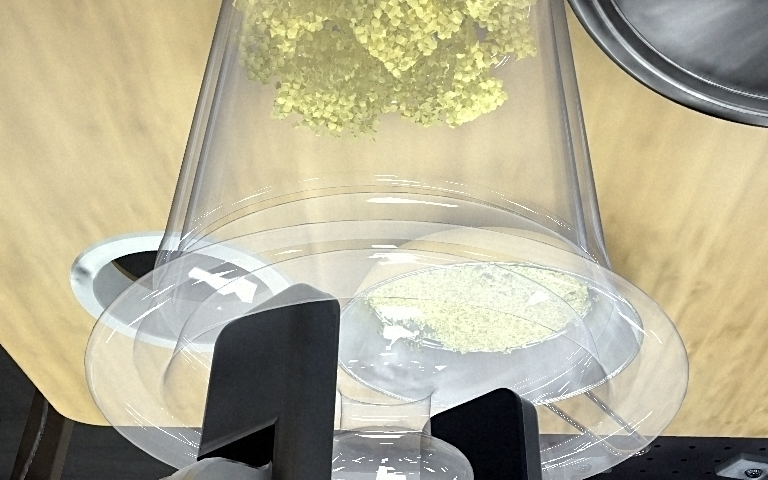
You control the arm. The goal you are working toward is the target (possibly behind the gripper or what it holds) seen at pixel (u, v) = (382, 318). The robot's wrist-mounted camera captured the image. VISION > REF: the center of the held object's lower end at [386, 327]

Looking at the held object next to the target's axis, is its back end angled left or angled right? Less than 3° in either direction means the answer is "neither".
neither

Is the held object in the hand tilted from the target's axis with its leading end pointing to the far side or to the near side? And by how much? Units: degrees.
1° to the far side

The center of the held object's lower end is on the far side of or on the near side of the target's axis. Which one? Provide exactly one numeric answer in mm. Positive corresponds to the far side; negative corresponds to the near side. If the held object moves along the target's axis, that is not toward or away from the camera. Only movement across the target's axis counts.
-17.5

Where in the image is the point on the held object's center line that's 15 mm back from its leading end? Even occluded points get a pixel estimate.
[385, 411]

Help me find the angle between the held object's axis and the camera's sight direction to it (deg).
60

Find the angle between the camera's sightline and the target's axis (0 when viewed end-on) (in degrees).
61

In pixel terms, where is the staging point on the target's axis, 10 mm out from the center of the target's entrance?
[380, 366]

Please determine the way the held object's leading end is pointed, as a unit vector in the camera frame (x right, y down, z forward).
[0.01, -0.81, 0.58]

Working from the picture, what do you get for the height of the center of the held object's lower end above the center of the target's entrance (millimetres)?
11.5

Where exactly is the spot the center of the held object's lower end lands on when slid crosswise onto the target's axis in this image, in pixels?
[380, 374]

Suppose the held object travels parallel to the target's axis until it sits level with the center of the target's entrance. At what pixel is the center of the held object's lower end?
[388, 269]
